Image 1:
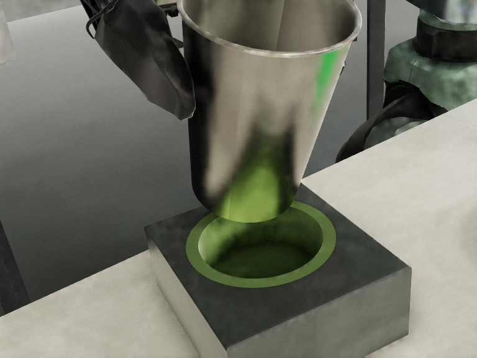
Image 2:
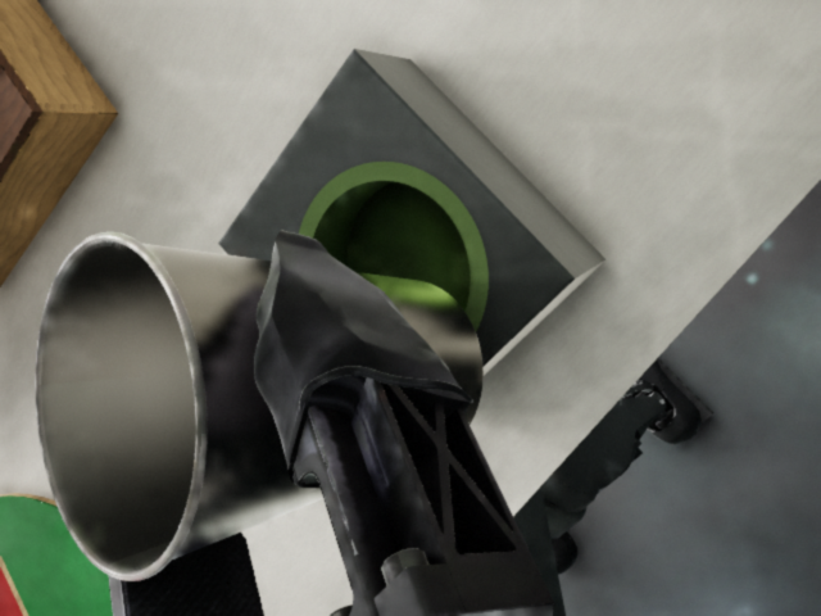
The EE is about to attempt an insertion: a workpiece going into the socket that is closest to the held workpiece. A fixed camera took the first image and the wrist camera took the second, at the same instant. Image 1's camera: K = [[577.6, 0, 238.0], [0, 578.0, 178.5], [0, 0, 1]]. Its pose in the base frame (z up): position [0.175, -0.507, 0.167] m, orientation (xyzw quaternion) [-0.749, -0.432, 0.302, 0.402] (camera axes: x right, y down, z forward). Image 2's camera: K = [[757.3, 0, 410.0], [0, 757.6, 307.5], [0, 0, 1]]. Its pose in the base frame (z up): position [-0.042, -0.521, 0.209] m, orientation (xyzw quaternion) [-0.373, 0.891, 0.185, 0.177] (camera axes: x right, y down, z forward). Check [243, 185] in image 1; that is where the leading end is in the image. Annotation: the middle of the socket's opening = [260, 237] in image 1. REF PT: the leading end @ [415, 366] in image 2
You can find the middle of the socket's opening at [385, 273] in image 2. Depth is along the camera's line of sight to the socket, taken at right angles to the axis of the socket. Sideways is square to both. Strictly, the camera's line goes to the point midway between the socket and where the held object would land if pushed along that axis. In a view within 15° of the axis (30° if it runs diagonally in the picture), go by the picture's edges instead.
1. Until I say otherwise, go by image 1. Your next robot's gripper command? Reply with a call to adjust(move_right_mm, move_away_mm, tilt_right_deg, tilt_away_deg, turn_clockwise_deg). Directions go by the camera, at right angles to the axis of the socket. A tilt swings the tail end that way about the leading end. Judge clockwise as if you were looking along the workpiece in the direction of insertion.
adjust(4.2, -25.5, -11, 14, 0)
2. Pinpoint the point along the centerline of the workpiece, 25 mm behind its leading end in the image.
[250, 139]
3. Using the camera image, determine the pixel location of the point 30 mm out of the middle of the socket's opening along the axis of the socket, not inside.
[253, 171]
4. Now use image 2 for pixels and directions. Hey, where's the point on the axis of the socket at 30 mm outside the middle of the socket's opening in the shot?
[324, 293]
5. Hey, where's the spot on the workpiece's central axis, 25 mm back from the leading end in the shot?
[344, 375]
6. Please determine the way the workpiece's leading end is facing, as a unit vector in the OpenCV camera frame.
[0.67, -0.02, 0.74]
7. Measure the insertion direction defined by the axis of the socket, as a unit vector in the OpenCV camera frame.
[0.45, -0.20, 0.87]
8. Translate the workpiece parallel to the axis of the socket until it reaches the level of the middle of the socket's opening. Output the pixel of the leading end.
[432, 357]
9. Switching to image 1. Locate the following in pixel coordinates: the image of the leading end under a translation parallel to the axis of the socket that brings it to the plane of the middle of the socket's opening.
[246, 204]
